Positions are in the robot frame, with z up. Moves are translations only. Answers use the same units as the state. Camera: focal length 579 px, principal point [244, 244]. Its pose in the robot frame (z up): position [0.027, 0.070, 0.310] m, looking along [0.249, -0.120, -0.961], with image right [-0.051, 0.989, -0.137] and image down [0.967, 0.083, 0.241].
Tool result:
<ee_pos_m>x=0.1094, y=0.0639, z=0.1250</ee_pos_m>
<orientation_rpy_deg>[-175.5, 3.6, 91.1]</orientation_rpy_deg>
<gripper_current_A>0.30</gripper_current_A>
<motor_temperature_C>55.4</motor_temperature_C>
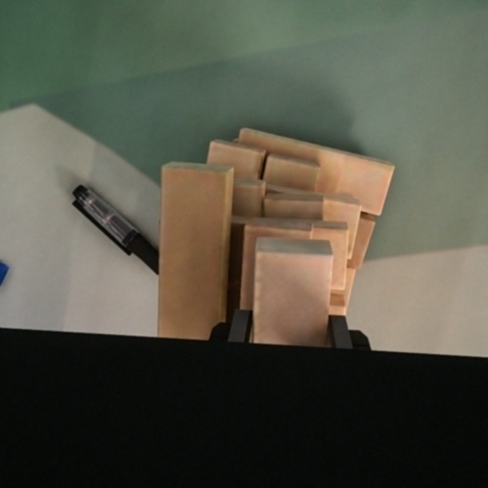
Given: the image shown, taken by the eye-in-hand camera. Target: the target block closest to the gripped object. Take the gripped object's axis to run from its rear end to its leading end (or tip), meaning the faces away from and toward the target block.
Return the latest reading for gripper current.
0.30 A

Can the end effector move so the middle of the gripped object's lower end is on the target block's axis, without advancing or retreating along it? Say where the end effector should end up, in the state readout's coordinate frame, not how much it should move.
x=0.1097, y=0.0570, z=0.1250
